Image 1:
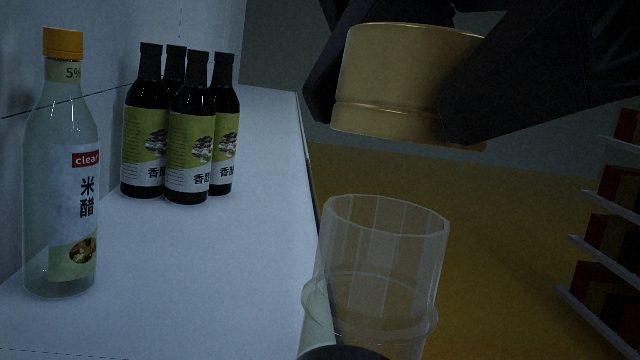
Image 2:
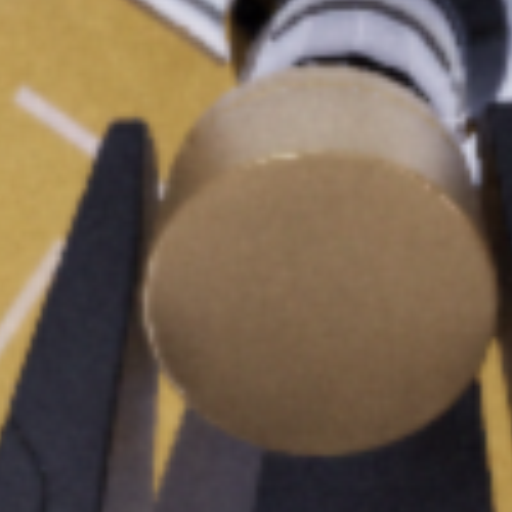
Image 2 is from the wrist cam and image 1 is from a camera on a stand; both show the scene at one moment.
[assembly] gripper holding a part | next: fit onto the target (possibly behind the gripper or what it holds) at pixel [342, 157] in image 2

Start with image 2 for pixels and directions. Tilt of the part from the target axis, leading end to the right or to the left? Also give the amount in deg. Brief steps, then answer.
Leading end at [321, 211]
20 mm back along its center line: [327, 297]
If it were straight, that would be at [308, 283]
The difference has a component of 21.1 px to the right
At about 9.67 px/mm, that's 21.1 / 9.67 = 2.2 mm
Its tail end leans asin(2.2 / 20) = 6° that way, so its leading end points to the left
So: Left, 6°
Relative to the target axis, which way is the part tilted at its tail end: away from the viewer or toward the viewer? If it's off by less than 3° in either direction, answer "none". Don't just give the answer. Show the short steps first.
Leading end at [321, 211]
20 mm back along its center line: [327, 297]
If it were straight, that would be at [308, 283]
The difference has a component of 11.3 px away from the viewer
At about 8.57 px/mm, that's 11.3 / 8.57 = 1.3 mm
Its tail end leans asin(1.3 / 20) = 4° that way, so its leading end points toward the viewer
So: Away
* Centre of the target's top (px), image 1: [386, 213]
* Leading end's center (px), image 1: [406, 140]
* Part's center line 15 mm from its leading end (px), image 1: [416, 77]
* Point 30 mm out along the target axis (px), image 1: [408, 94]
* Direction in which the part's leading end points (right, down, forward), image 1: [-0.15, 0.98, 0.12]
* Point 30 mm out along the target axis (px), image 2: [328, 245]
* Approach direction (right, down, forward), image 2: [0.04, -0.20, 0.98]
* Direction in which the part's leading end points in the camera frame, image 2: [-0.06, -0.28, 0.96]
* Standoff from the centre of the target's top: 19.3 mm
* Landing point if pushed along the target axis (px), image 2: [330, 158]
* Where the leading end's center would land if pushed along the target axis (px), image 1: [391, 215]
